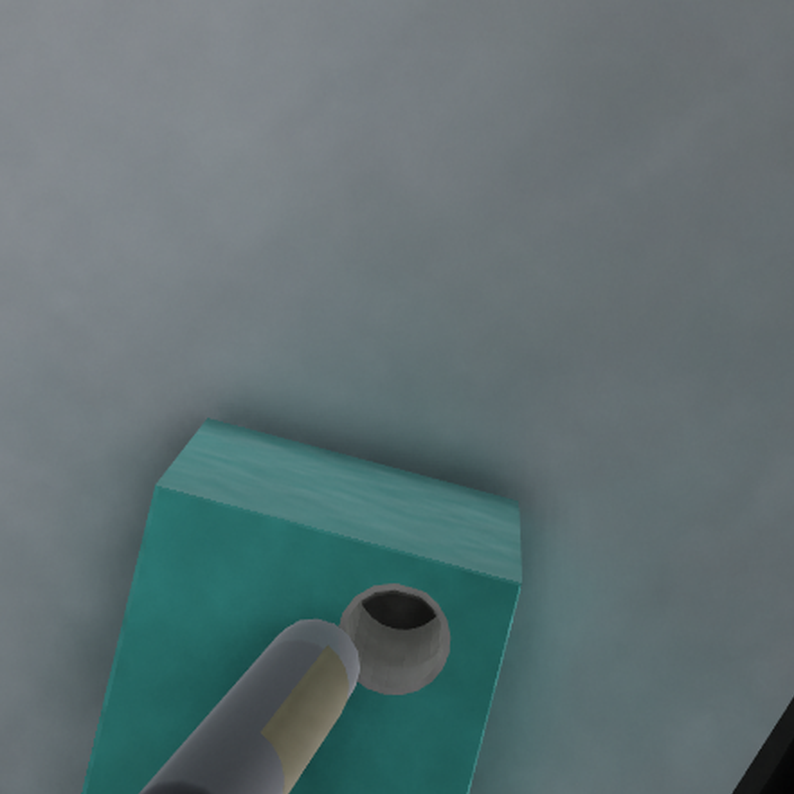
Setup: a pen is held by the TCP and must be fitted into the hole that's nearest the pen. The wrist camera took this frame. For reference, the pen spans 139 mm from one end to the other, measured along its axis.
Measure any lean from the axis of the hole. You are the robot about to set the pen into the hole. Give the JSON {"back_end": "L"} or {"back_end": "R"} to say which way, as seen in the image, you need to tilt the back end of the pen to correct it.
{"back_end": "R"}

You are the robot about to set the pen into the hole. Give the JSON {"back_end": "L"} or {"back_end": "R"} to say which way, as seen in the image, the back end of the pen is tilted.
{"back_end": "L"}

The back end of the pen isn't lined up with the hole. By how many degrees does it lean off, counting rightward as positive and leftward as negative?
-6°

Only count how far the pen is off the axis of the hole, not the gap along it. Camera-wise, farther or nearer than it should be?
Farther

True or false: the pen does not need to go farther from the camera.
True

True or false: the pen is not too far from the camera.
False

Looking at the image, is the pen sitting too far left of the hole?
Yes

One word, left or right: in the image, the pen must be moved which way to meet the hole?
right

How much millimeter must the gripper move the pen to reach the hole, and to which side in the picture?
7.1 mm to the right
